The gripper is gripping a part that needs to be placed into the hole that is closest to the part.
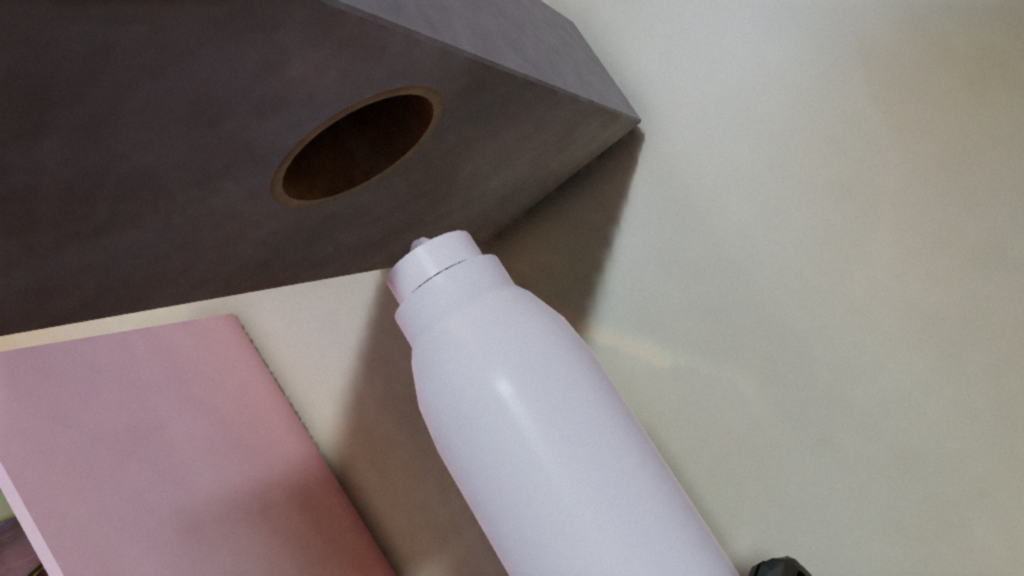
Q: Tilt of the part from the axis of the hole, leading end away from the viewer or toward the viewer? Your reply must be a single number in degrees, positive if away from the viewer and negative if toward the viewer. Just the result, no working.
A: 6
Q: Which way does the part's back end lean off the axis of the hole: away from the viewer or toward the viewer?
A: Toward
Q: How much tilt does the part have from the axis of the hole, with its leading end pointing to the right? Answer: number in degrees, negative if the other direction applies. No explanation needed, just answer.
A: 1
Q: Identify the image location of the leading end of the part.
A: [416, 239]
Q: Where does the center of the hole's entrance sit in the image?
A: [360, 150]
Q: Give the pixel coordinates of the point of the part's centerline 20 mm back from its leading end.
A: [494, 366]
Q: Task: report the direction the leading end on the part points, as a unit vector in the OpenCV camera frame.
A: [-0.53, -0.82, 0.23]
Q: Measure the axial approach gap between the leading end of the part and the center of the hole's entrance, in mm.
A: 15
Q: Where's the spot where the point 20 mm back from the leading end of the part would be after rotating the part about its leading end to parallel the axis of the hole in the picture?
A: [497, 366]
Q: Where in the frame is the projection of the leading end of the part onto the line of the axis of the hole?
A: [417, 239]
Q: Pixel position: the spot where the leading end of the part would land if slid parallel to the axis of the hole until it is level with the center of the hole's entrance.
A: [359, 150]
